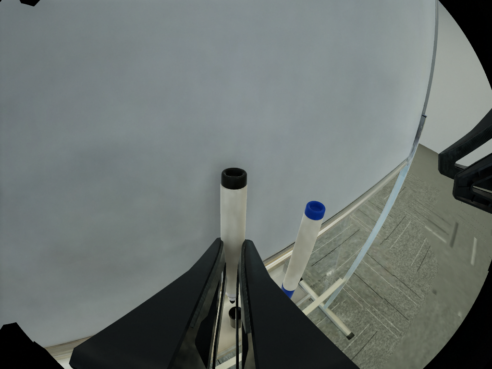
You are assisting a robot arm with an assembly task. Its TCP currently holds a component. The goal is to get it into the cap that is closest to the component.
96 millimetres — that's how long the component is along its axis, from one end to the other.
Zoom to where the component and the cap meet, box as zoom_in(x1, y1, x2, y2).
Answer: zoom_in(190, 260, 290, 360)
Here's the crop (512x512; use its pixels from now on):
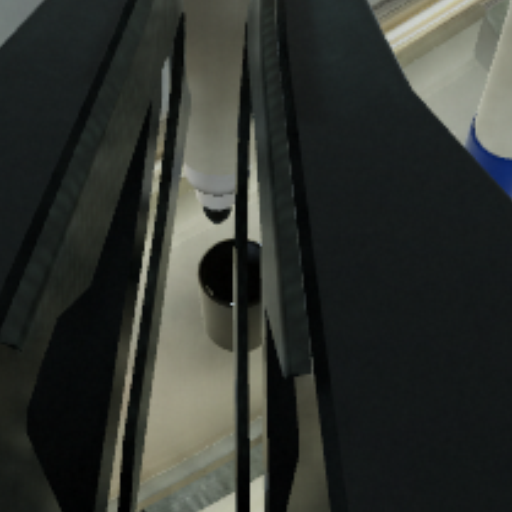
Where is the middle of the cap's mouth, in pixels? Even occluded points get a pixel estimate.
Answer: (238, 271)
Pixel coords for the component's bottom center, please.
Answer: (217, 219)
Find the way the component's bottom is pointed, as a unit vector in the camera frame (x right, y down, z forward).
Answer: [-0.05, 0.88, 0.48]
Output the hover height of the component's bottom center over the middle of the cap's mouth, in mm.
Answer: 2.6 mm
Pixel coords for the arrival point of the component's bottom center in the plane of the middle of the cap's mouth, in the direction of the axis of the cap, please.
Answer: (217, 227)
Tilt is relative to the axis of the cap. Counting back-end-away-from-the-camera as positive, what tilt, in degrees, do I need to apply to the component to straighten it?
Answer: -6 degrees
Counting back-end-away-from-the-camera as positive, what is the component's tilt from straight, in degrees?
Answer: 6 degrees
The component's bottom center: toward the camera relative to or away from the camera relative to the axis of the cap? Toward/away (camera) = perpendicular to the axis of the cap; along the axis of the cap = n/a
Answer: Away
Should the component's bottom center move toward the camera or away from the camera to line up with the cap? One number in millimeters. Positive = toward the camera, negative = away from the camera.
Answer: 6.7
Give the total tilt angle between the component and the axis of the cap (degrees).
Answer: 6 degrees
